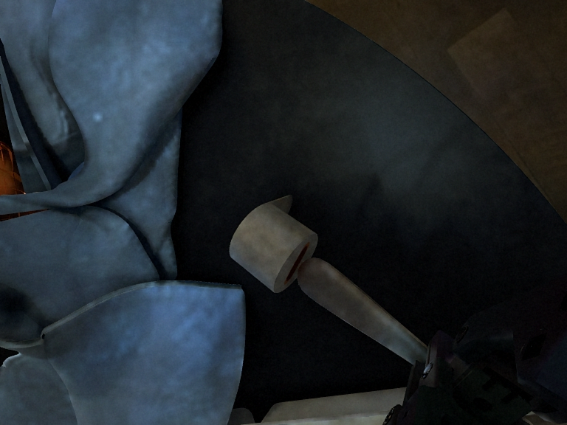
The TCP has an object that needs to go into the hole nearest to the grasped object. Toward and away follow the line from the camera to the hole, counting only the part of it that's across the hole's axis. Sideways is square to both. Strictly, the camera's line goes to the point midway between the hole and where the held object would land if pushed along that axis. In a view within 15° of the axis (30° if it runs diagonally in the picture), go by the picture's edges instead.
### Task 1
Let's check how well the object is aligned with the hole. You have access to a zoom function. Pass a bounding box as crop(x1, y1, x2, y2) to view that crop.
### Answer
crop(260, 230, 450, 420)
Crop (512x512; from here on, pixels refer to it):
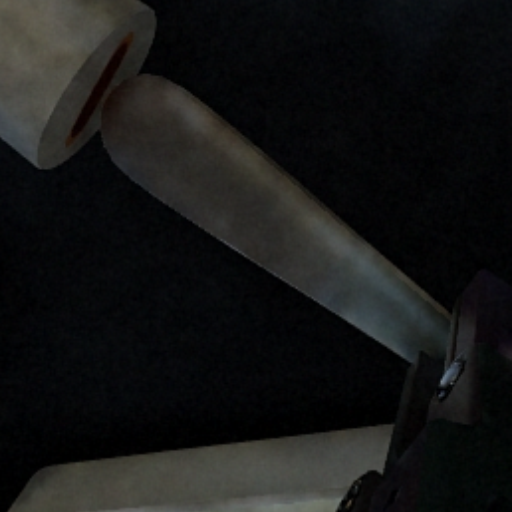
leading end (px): [106, 96]
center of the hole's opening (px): [99, 90]
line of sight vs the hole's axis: 74°
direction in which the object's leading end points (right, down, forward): [-0.76, -0.52, 0.40]
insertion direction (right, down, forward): [-0.76, -0.52, 0.39]
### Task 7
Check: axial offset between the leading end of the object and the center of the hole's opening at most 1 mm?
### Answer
yes
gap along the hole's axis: 1 mm
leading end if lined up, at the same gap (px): [101, 92]
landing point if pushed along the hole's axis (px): [104, 95]
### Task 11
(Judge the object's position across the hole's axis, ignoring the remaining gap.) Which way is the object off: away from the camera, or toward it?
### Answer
away
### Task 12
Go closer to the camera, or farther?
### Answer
Closer.
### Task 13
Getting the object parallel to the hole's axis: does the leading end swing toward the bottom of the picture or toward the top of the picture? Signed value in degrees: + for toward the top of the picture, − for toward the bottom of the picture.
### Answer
0
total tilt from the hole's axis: 1°
